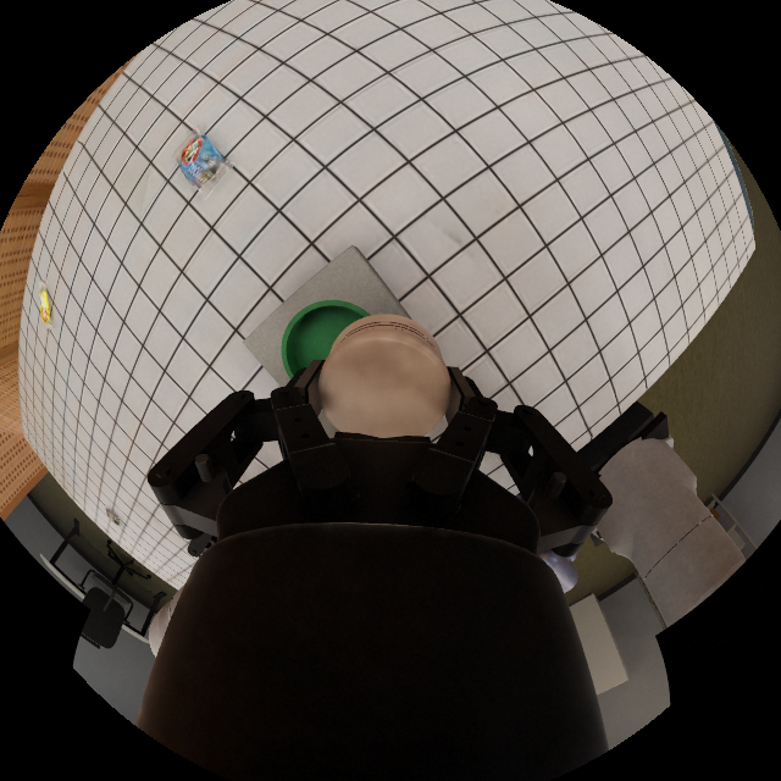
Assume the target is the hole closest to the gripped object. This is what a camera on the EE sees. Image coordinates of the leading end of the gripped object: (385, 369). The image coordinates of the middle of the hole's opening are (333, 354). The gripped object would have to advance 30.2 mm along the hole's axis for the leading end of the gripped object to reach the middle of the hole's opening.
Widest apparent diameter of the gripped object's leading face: 114 px
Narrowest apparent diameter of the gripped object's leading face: 101 px
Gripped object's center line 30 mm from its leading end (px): (384, 397)
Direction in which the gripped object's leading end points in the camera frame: [0.01, -0.52, 0.85]
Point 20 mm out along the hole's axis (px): (327, 365)
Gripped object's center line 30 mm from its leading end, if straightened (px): (385, 391)
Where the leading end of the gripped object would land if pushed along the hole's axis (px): (385, 352)

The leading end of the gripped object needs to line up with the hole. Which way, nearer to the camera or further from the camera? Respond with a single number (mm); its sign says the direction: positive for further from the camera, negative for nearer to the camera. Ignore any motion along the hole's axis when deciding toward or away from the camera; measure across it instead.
12

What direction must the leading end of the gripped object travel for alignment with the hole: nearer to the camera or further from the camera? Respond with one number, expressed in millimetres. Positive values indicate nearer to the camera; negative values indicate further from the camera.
-12

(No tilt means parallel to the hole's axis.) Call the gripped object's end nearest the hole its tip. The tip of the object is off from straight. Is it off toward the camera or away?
toward

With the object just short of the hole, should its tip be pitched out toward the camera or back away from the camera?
Back away from the camera

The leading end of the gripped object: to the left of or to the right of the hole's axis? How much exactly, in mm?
Right, 33 mm

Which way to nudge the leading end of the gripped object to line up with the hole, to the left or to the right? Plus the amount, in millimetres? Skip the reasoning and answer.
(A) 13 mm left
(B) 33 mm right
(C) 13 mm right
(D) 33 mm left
D
